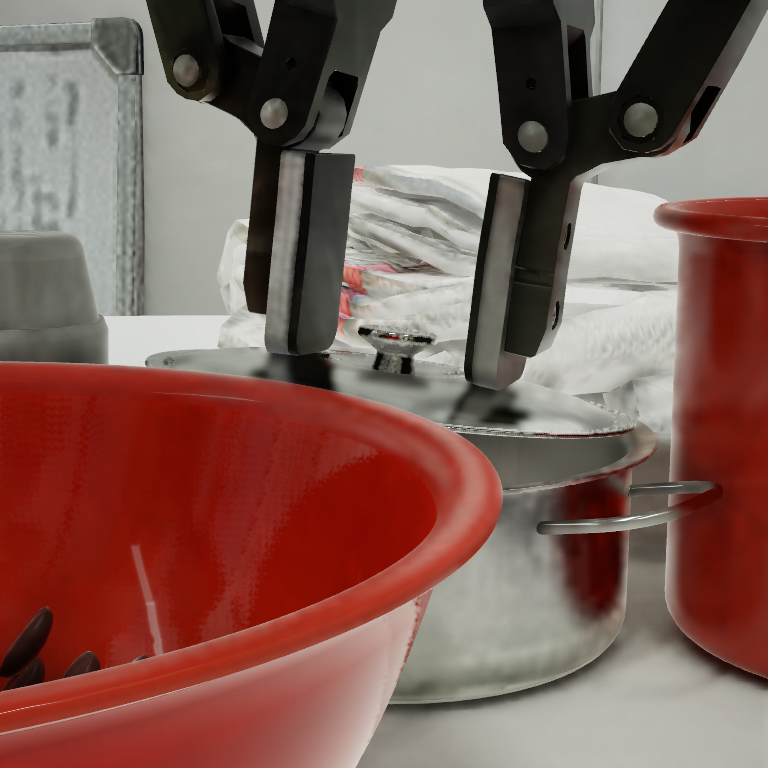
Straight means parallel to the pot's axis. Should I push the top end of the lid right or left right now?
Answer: Left
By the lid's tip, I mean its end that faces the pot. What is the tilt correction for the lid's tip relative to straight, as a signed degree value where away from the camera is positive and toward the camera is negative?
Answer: +4°
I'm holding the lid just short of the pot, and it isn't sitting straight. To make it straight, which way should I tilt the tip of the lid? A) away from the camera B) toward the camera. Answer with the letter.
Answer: A
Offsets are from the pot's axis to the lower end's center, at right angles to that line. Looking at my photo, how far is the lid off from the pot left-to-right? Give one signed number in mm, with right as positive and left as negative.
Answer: -1 mm
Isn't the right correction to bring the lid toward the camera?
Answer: Yes
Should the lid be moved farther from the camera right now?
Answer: No
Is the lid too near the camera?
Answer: No
